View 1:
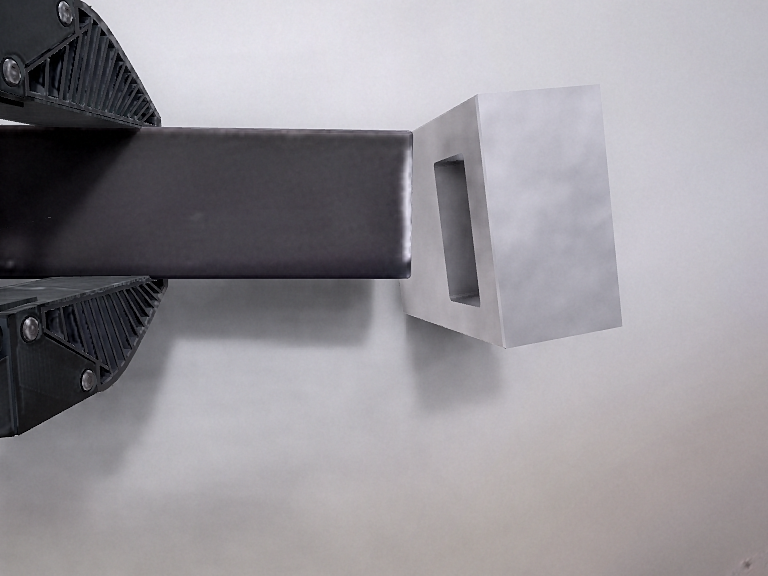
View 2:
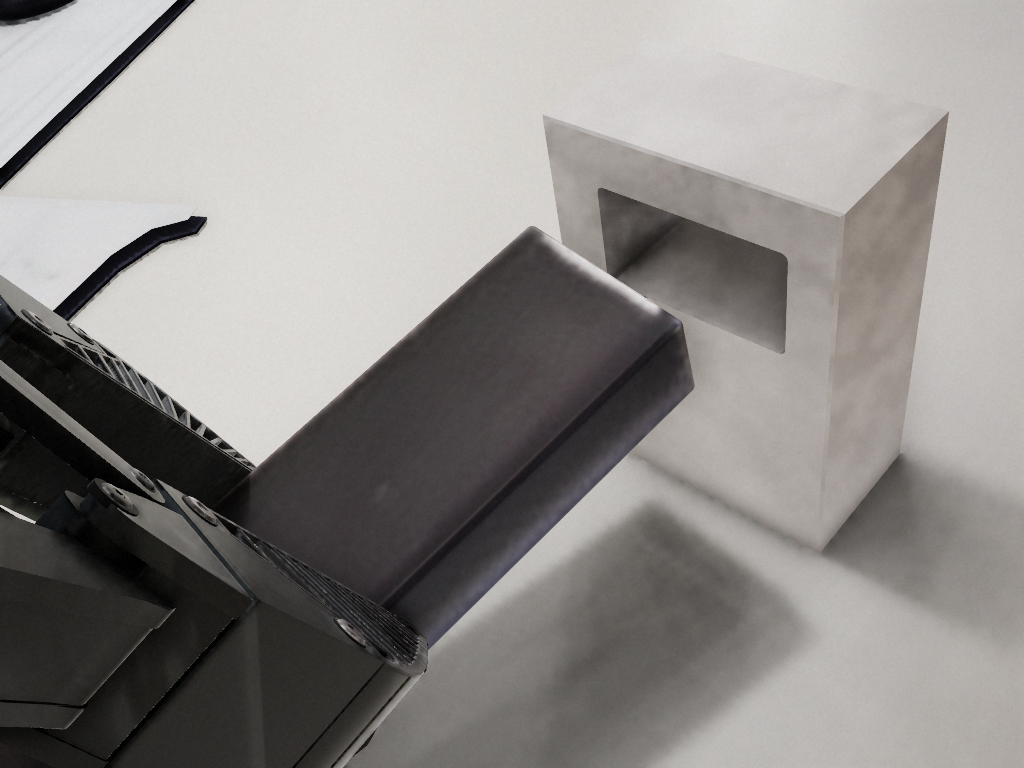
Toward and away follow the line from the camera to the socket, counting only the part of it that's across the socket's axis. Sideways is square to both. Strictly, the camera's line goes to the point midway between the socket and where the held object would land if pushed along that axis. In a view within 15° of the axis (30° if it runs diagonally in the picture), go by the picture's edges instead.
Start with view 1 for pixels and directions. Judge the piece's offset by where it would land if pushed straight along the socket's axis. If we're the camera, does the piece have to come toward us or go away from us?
toward us

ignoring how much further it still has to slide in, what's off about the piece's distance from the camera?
it's too far

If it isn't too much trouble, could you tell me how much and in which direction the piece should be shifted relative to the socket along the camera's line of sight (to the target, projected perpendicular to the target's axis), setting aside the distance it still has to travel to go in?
4.2 mm toward the camera

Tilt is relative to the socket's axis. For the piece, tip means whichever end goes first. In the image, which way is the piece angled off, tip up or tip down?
Tip down

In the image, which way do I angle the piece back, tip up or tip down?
Tip up

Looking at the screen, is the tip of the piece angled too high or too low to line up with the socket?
Too low

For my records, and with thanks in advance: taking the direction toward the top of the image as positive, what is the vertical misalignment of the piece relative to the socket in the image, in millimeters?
+9.6 mm

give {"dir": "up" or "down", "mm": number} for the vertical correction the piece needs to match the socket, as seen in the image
{"dir": "down", "mm": 9.6}

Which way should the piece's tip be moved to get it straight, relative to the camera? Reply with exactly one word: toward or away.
away
